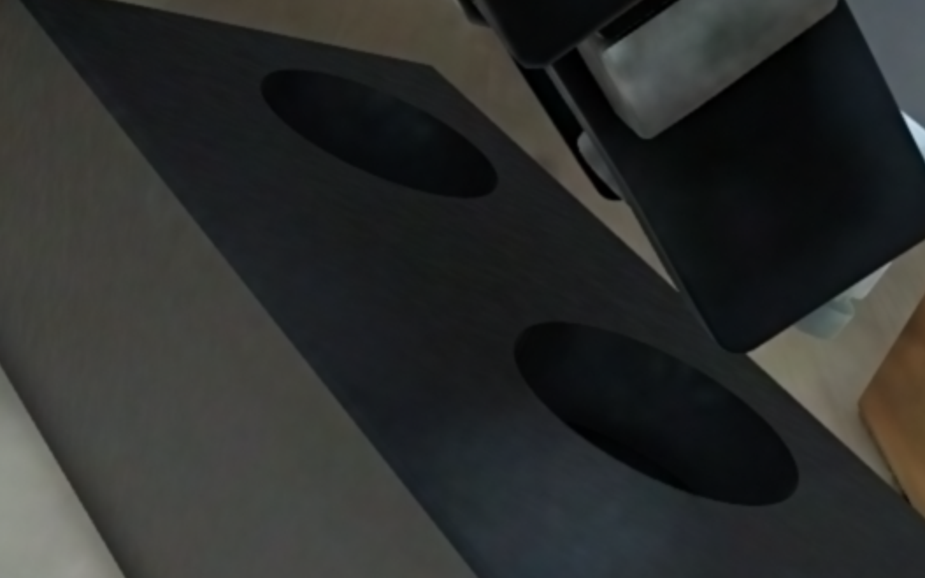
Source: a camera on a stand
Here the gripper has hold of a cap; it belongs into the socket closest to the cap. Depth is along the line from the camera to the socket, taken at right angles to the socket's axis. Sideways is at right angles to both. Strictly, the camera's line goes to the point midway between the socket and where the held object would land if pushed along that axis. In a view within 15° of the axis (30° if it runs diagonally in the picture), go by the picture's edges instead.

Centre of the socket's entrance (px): (656, 408)
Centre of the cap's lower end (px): (704, 238)
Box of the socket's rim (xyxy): [514, 322, 798, 506]
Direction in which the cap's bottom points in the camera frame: [-0.57, 0.75, 0.33]
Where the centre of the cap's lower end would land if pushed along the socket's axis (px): (615, 400)
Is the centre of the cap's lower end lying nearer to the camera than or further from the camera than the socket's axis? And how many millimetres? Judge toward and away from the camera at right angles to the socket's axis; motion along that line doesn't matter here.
Nearer, 3.1 mm
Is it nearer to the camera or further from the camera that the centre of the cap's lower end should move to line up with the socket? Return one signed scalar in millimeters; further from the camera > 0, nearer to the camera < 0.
3.1
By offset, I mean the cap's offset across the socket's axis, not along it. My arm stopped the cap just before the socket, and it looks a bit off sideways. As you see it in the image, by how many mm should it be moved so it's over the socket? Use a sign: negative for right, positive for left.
-3.9 mm
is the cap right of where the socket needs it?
no
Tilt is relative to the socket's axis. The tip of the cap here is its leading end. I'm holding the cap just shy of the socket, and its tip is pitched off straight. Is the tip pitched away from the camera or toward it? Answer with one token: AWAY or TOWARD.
TOWARD
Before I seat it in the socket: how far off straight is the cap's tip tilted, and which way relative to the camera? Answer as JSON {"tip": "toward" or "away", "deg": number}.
{"tip": "toward", "deg": 9}
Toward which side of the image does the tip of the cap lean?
Left
